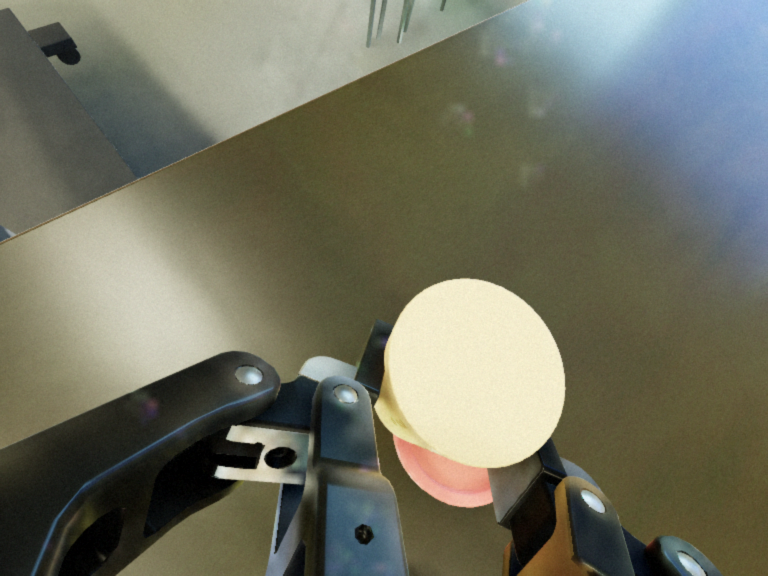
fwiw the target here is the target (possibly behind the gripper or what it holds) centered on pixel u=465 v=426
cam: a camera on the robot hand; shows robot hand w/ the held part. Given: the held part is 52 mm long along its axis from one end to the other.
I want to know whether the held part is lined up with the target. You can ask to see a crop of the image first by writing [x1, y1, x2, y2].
[240, 200, 580, 540]
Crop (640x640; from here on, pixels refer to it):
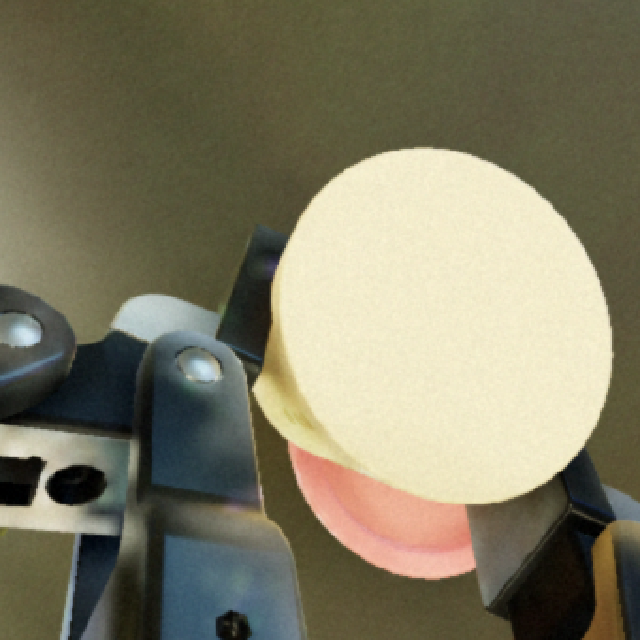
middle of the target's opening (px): [424, 425]
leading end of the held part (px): [339, 357]
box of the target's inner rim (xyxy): [314, 311, 530, 553]
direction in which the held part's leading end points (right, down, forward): [-0.19, 0.38, 0.91]
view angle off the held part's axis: 18°
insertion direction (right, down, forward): [-0.16, 0.34, 0.93]
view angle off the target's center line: 21°
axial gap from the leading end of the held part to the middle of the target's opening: 3.1 mm
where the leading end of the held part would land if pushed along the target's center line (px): [335, 358]
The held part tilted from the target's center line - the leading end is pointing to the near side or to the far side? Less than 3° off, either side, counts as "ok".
ok
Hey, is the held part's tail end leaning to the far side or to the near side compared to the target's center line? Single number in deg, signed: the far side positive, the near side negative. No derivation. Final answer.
2
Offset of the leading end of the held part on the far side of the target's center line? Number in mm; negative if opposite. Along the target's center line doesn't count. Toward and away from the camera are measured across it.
-17.0
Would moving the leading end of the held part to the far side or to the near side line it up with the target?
far side
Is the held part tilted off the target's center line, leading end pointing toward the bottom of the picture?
yes
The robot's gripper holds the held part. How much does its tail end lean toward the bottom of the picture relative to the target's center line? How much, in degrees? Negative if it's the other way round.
-2
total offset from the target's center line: 22.3 mm
